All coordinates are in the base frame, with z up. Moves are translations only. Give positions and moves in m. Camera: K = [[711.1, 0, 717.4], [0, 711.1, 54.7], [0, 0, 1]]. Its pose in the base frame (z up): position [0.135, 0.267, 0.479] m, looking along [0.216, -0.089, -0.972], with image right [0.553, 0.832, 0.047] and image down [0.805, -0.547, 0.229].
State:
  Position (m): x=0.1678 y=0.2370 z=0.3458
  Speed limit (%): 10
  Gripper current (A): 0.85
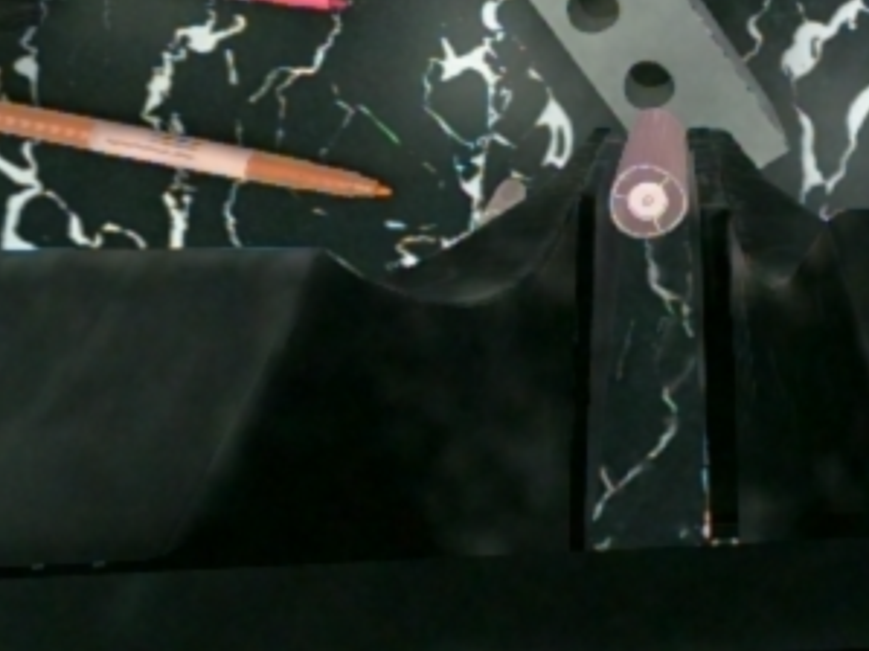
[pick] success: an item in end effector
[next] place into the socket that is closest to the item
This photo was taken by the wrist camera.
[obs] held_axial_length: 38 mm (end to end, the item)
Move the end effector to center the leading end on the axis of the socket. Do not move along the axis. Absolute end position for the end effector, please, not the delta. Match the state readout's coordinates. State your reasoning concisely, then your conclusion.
Now at x=0.1678 y=0.2370 z=0.3458
Move by x=-0.0005 y=-0.0044 z=0.0000
x: 0.1678 - 0.0005 = 0.1673
y: 0.2370 - 0.0044 = 0.2326
z: 0.3458 + 0.0000 = 0.3458
So: x=0.1673 y=0.2326 z=0.3458
